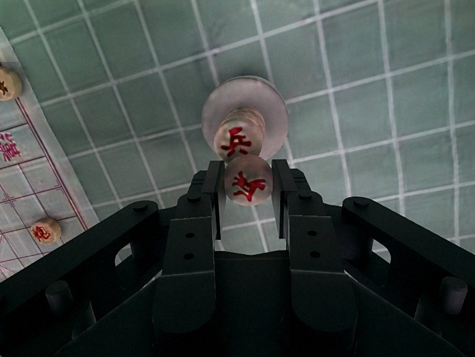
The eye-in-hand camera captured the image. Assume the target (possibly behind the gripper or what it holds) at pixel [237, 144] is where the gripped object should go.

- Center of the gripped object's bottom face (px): [248, 175]
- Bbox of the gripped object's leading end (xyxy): [223, 153, 272, 196]
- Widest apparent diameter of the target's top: 49 px
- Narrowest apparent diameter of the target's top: 46 px
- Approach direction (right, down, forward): [0.11, -0.39, 0.92]
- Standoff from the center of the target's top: 5.3 mm
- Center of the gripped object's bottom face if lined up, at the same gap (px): [236, 147]
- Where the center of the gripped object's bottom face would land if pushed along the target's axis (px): [249, 172]
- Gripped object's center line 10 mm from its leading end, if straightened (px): [246, 183]

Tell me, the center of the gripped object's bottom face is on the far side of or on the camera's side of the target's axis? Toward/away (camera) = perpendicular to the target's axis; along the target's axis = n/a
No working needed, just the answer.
Far side

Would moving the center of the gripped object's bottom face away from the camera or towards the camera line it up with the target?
Towards

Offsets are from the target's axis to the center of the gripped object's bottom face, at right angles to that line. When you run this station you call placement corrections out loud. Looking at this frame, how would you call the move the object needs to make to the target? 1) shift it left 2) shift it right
1

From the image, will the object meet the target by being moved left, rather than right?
Yes
